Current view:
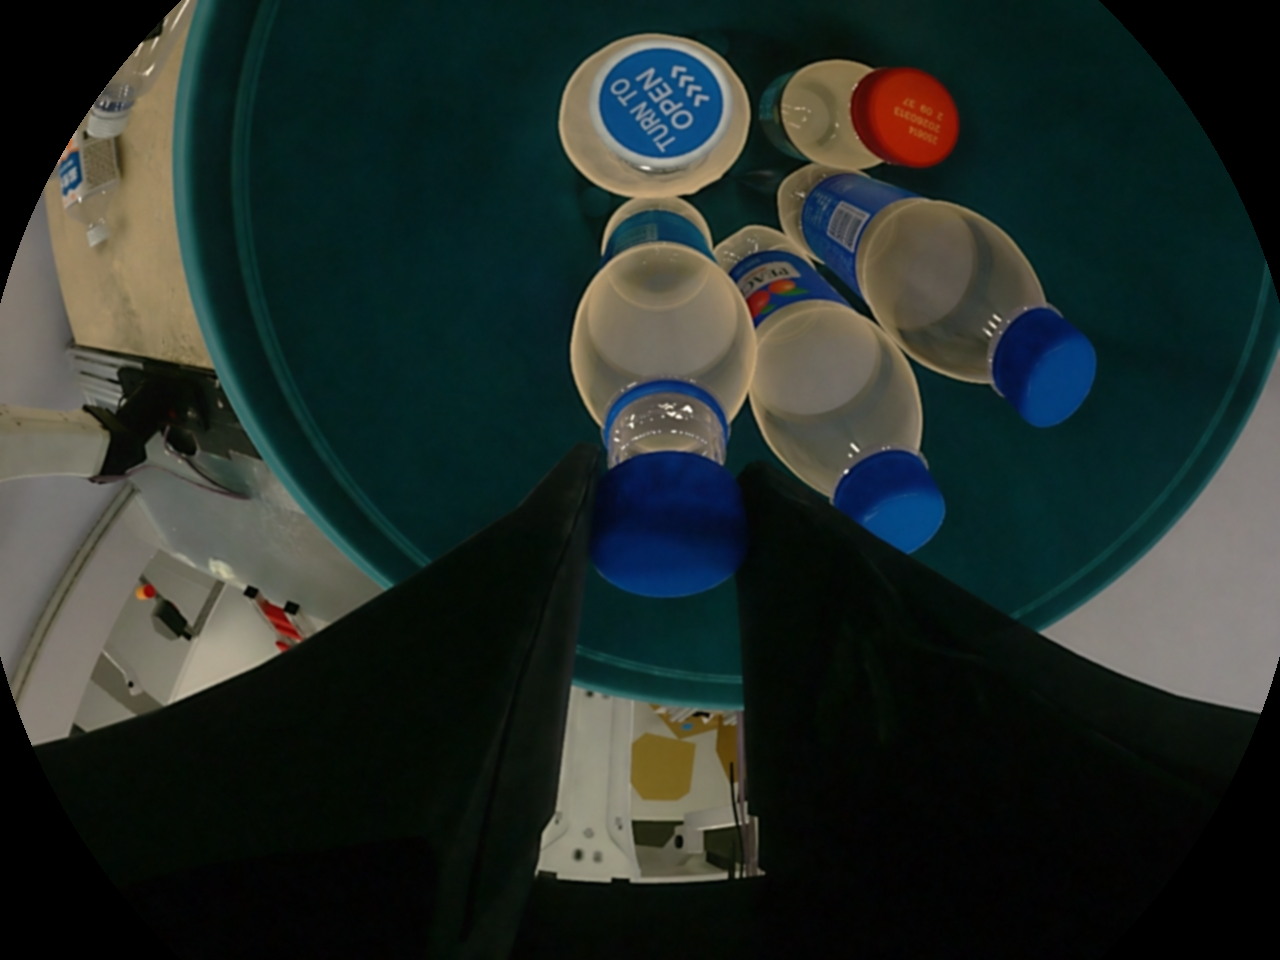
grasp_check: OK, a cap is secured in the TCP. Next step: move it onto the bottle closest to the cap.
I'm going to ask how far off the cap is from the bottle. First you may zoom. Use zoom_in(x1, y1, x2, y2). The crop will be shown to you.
zoom_in(550, 350, 800, 600)
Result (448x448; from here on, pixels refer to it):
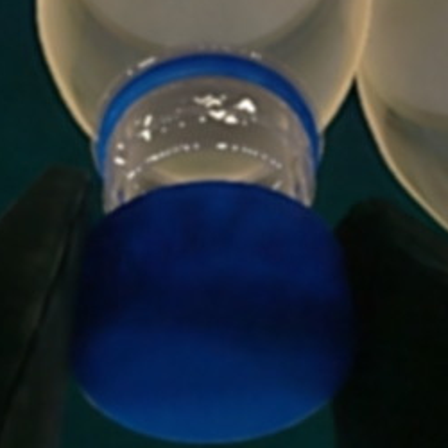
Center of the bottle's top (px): (210, 220)
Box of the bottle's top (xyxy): [111, 141, 308, 288]
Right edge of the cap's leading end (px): (343, 275)
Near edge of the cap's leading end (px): (205, 178)
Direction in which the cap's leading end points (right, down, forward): [0.00, -0.70, 0.72]
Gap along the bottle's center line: 12.4 mm
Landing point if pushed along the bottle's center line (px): (207, 208)

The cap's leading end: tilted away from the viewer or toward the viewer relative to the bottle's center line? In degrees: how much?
1° toward

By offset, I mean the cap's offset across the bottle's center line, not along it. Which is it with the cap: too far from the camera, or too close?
Too close to the camera, 2.1 mm.

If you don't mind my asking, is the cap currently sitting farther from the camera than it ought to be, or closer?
closer
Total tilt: 1°
